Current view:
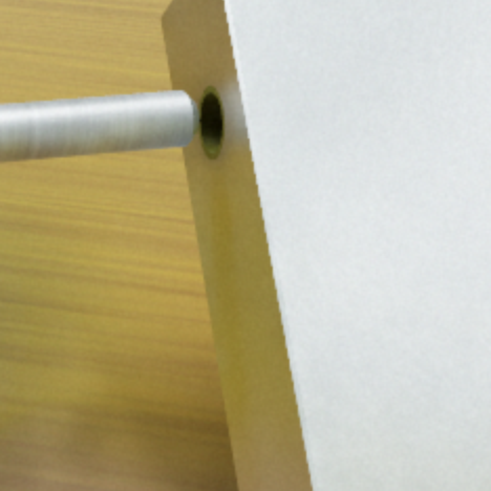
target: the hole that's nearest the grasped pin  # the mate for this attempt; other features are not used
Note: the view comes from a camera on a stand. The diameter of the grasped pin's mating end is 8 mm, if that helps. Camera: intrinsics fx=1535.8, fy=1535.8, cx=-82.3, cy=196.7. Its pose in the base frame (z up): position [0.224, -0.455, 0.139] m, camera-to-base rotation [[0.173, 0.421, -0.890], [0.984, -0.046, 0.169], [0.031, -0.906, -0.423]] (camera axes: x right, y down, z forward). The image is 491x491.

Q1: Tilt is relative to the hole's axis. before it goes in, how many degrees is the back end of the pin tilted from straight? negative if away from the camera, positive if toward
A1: +3.2°
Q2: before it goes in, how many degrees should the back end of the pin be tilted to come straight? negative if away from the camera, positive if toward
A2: -3.2°
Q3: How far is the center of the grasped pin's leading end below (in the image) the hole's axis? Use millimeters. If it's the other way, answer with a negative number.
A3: -0.8
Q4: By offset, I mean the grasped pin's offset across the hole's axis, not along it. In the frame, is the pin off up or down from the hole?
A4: up
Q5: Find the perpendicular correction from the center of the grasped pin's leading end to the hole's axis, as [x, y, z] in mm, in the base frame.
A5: [0.3, 0.0, -0.8]
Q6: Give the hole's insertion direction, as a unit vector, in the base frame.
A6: [0.00, 1.00, 0.00]
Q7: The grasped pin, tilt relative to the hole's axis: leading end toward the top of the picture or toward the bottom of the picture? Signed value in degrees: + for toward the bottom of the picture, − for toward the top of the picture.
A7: -2.4
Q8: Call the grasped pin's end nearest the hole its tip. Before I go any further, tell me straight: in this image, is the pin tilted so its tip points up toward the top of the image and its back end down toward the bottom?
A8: Yes
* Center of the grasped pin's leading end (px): [192, 117]
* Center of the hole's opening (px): [211, 122]
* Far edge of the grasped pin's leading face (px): [181, 118]
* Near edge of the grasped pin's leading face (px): [203, 117]
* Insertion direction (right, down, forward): [0.98, -0.05, 0.17]
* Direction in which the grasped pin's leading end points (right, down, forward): [0.97, -0.09, 0.22]
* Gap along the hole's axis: 2.8 mm
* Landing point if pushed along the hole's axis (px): [211, 116]
